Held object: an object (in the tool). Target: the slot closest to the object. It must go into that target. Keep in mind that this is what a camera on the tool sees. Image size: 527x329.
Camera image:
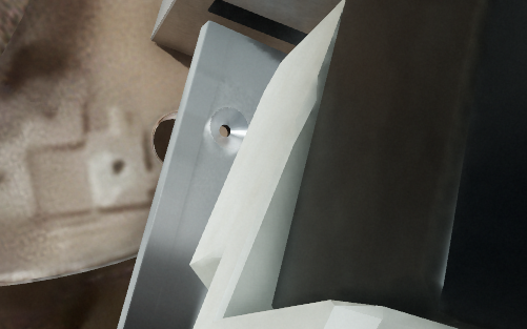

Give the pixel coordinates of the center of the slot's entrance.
(268, 27)
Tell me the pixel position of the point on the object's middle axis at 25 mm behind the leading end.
(220, 147)
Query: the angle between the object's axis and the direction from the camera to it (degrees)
66
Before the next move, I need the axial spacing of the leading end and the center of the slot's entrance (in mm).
4
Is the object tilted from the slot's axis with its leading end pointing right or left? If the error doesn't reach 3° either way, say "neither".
neither
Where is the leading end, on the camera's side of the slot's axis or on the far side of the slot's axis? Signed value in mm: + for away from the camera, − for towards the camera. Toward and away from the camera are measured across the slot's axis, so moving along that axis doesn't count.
0
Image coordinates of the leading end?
(249, 41)
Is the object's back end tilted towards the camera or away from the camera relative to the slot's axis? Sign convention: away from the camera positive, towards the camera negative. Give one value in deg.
-7
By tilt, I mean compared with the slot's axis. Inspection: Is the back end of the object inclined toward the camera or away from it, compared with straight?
The back end is inclined 7° toward the camera.
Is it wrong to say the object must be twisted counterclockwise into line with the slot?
No
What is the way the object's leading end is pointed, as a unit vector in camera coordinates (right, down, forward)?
[0.25, -0.95, 0.18]
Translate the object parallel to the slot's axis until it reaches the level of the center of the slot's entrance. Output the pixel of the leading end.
(255, 22)
